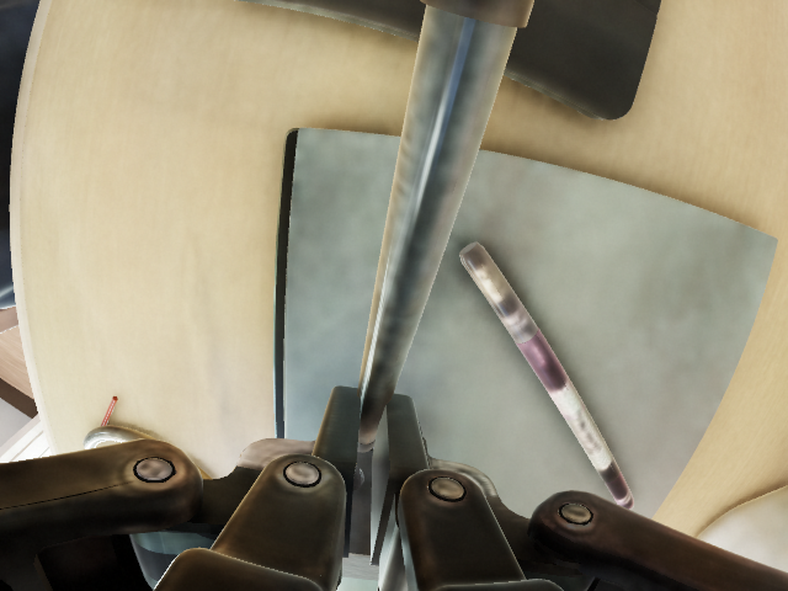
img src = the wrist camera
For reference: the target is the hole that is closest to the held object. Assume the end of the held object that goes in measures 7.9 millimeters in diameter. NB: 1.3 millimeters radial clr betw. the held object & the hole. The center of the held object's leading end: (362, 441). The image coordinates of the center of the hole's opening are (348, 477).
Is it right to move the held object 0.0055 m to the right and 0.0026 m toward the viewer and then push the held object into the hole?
Not yet. That move goes the wrong way. Swing the held object's back end 4° to the left and 18° away from the viewer, pivoting on its leading end. Shift the held object 0.0055 m to the left and 0.0026 m toward the viewer. Then push it straight in.
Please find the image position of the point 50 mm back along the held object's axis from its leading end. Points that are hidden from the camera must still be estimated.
(380, 371)
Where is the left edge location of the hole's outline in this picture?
(332, 478)
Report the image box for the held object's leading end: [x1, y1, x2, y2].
[349, 429, 375, 453]
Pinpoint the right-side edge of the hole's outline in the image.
(364, 476)
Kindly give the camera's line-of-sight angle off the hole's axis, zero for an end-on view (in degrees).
28°
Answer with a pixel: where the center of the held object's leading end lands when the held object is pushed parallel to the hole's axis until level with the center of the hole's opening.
(364, 470)
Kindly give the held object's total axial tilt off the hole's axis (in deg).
18°
